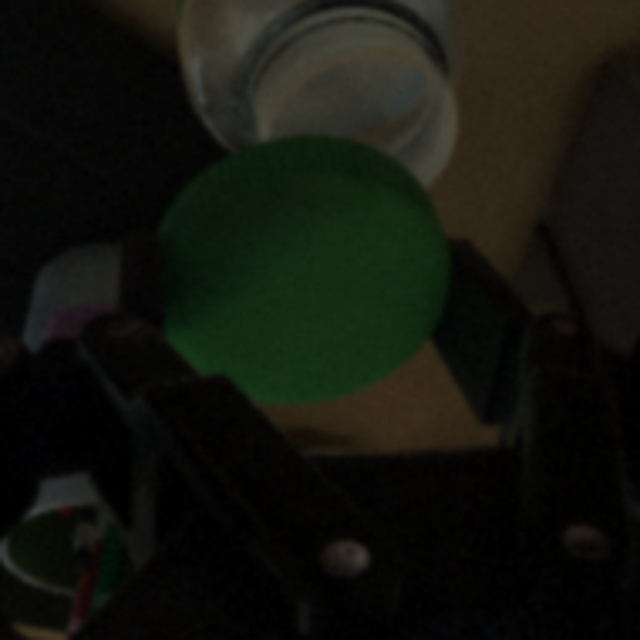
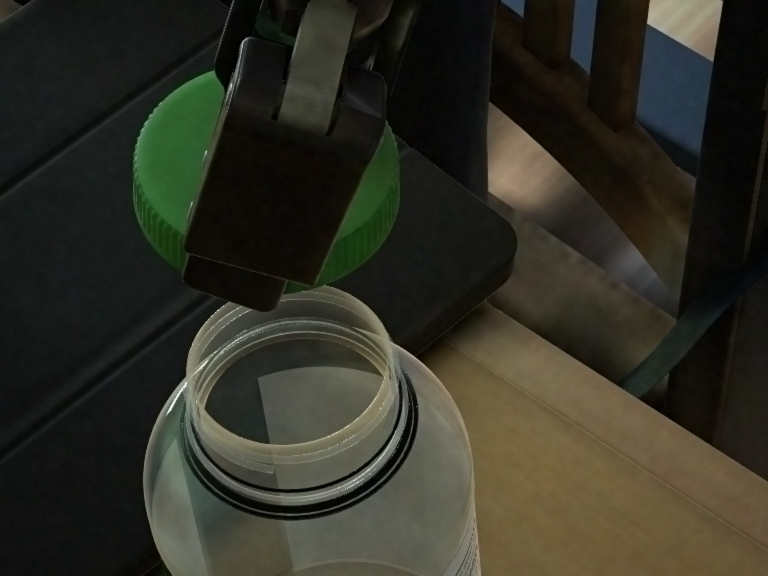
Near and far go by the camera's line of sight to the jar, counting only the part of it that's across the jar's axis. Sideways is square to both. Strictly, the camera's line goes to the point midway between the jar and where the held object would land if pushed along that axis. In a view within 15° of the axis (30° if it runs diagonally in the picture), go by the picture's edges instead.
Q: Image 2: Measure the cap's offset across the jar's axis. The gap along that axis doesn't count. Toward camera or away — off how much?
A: 21.6 mm away from the camera.

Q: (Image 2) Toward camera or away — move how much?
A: 21.6 mm toward the camera.

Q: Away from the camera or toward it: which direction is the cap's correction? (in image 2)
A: Toward the camera.

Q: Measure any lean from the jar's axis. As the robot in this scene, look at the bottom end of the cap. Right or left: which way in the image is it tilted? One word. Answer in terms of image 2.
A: left

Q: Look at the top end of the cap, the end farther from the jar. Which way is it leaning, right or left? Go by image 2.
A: Right

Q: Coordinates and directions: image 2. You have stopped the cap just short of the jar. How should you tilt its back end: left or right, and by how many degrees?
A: Left, 6°
